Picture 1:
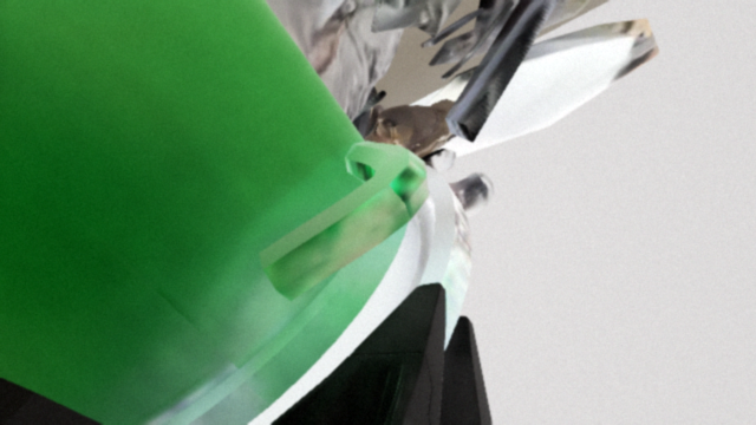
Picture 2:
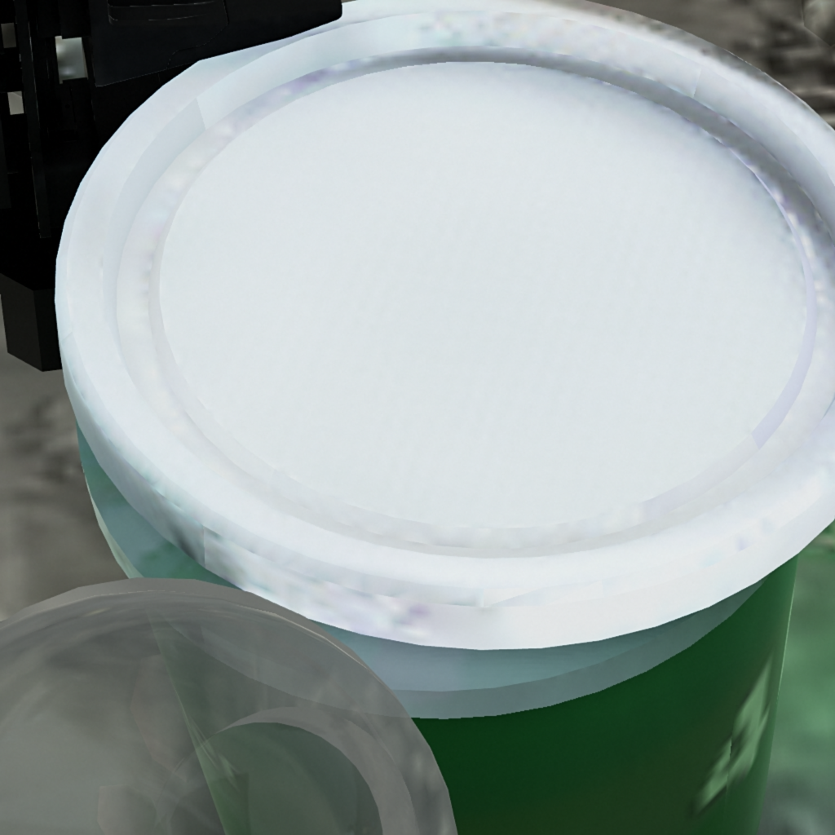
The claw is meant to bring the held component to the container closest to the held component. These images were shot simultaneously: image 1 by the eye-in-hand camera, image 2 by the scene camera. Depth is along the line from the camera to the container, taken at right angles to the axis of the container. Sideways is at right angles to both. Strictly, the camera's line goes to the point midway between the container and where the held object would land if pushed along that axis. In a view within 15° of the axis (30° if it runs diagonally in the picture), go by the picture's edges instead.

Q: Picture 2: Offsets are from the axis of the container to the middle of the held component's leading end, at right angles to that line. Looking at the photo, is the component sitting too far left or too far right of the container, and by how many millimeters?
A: Too far right, 9.1 mm
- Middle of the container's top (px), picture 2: [451, 374]
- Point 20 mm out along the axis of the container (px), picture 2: [446, 324]
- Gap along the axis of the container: 14.3 mm
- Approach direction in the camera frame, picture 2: [0.07, 0.62, 0.78]
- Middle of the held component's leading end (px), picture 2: [481, 314]
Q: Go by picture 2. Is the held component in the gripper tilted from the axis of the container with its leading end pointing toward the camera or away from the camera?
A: Toward
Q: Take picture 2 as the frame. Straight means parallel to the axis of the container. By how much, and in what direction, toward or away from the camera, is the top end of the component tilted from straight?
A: 3° away from the camera
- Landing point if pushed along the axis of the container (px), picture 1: [271, 266]
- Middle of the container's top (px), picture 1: [254, 280]
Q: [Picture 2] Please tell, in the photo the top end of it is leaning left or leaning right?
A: right
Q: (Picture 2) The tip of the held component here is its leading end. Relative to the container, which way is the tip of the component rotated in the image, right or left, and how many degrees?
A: Left, 6 degrees
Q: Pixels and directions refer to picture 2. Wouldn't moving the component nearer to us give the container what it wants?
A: Yes
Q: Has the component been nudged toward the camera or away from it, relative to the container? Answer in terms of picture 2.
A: Away from it
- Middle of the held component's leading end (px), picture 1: [287, 283]
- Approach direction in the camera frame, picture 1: [-0.51, -0.77, -0.38]
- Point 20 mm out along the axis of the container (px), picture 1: [277, 304]
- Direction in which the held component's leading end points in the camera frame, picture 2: [-0.02, 0.66, 0.75]
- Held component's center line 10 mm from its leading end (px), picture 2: [483, 287]
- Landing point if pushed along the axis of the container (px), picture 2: [484, 350]
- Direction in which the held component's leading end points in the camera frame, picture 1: [-0.57, -0.70, -0.44]
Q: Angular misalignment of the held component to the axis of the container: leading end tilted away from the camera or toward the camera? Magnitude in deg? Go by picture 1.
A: 1° toward
